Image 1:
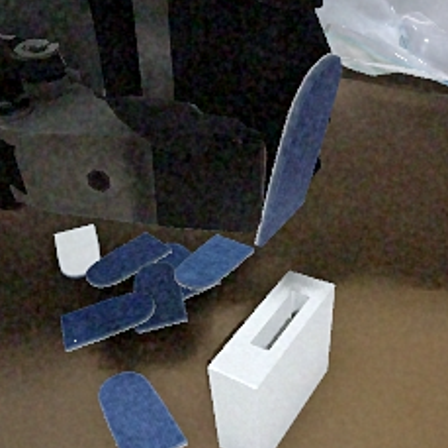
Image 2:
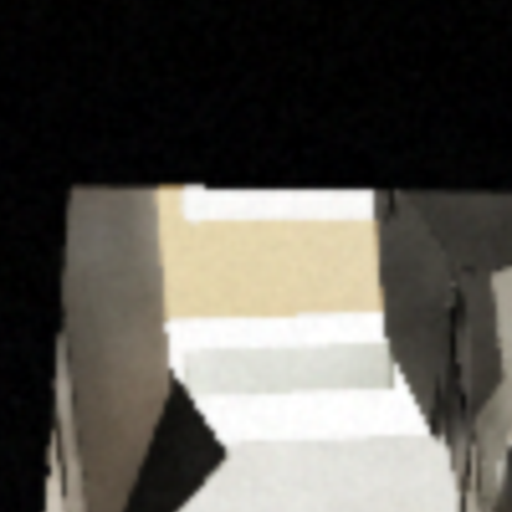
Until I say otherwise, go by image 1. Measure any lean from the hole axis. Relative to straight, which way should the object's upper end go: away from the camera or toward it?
Its upper end should go away from the camera.
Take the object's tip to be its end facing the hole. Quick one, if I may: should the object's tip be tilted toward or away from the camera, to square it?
Toward
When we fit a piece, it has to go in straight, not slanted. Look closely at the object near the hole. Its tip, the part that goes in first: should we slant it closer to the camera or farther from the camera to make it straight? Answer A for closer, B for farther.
A
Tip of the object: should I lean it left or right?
Right.
